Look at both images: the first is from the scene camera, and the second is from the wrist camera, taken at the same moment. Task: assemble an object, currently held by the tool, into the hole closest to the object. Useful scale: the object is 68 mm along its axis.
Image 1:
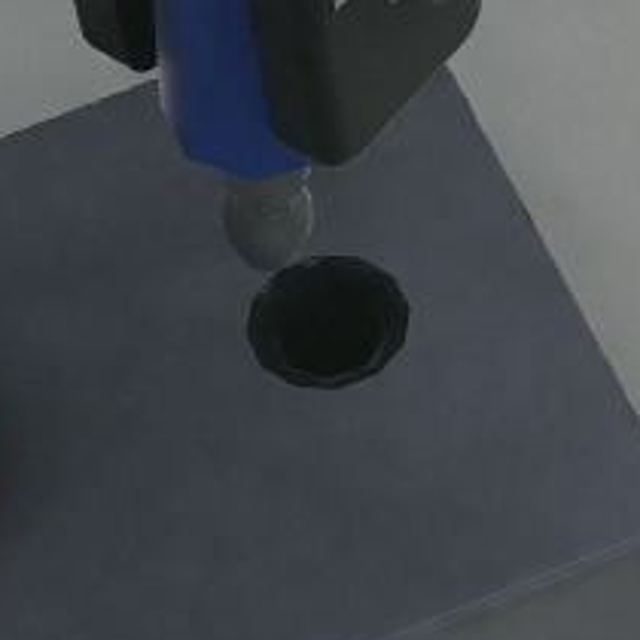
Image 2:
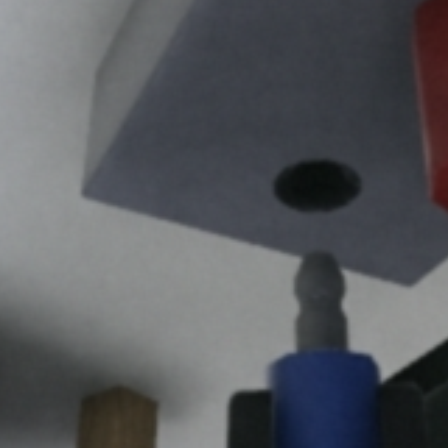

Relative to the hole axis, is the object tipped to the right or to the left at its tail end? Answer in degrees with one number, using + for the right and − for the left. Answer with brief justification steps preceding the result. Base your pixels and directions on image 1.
Leading end at (268, 252)
10 mm back along its center line: (264, 174)
If it were straight, that would be at (254, 185)
The difference has a component of 12.2 px to the right
At about 11.48 px/mm, that's 12.2 / 11.48 = 1.1 mm
Its tail end leans asin(1.1 / 10) = 6° that way, so its leading end points to the left
Answer: 6
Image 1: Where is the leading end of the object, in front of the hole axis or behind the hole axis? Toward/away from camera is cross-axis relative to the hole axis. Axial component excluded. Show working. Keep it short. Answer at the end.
Image 1: leading end at (268, 252), hole at (327, 321)
Image 2: leading end at (318, 256), hole at (317, 187)
Let g be the gap along the axis, d the offset away from image 1's camera, and s the offset to the right in image 1
s ≈ -4.1 mm
In image 1 it looks 7.0 mm out along the axis: 0.58 g + 0.81 d + 0.01 s = 7.0
In image 2 it looks -0.3 mm across the axis (right is positive): 0.72 d - 0.69 s = -0.3
Solving: g = 18.2 mm, d = -4.3 mm
Answer: in front
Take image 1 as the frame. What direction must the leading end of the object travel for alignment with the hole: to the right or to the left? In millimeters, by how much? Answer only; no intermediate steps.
right, 4.1 mm
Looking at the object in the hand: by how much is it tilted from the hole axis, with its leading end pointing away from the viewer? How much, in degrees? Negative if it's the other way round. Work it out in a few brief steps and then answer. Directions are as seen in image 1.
Leading end at (268, 252)
10 mm back along its center line: (264, 174)
If it were straight, that would be at (254, 185)
The difference has a component of 8.8 px away from the viewer
At about 9.13 px/mm, that's 8.8 / 9.13 = 1.0 mm
Its tail end leans asin(1.0 / 10) = 6° that way, so its leading end points toward the viewer
Answer: -6
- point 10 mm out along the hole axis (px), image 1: (315, 258)
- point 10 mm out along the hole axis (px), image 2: (319, 235)
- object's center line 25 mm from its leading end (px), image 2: (324, 411)
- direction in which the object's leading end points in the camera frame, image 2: [-0.03, -0.92, 0.39]
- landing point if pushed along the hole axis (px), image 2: (314, 165)
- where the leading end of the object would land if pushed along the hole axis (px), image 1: (292, 367)
